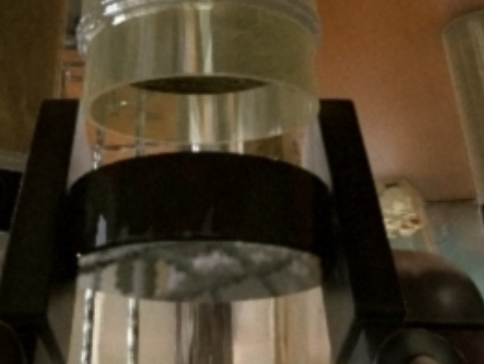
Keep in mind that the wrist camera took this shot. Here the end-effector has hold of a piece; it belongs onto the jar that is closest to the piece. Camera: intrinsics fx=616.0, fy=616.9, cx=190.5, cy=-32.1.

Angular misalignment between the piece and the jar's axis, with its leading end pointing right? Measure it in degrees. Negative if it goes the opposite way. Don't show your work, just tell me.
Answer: 0
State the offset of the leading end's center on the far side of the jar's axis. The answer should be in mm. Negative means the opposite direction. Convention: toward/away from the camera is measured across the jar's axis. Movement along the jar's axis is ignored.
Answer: 9.7
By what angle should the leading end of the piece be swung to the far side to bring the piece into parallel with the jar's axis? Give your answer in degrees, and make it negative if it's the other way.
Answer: -8
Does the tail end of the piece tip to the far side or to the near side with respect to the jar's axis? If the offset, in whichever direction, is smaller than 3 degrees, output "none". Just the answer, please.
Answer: near side
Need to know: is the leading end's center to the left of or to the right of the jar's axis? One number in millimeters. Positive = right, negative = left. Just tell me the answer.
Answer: -0.4
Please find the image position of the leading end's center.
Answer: [199, 199]
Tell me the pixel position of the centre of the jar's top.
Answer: [200, 114]
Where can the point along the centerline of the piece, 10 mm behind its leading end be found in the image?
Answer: [199, 261]
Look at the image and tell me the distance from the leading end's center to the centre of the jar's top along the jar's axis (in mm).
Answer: 12.2 mm
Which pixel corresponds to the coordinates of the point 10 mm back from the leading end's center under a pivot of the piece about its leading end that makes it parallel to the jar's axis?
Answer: [199, 263]
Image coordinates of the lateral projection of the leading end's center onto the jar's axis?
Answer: [201, 189]
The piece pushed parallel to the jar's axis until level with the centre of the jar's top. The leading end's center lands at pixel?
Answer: [198, 130]
